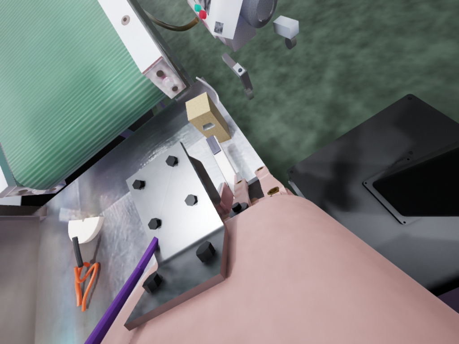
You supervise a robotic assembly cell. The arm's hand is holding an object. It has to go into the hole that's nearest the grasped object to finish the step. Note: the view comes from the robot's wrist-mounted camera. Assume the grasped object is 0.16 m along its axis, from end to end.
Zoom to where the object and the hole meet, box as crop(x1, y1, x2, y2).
crop(160, 80, 260, 180)
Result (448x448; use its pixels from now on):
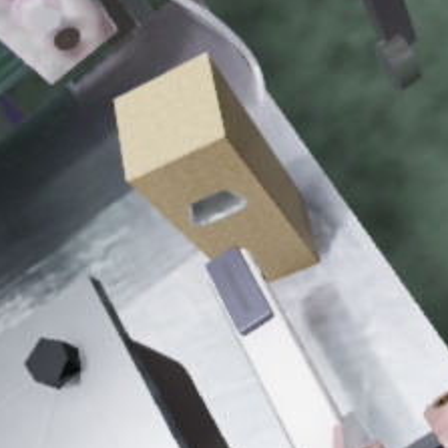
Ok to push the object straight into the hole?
No. Swing the object's rear end 13 deg left and 4 deg away from the camera, pivoting on its leading end. Shift the object 3 mm away from the camera. Then guide it straight in.
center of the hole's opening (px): x=214, y=207
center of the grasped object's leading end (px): x=224, y=260
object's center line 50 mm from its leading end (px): x=291, y=388
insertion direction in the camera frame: [-0.21, -0.92, 0.34]
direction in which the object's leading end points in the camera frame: [-0.43, -0.82, 0.38]
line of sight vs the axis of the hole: 52 deg
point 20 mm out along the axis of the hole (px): x=225, y=258
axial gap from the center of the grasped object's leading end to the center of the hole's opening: 23 mm
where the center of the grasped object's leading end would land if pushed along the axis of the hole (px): x=212, y=201
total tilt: 14 deg
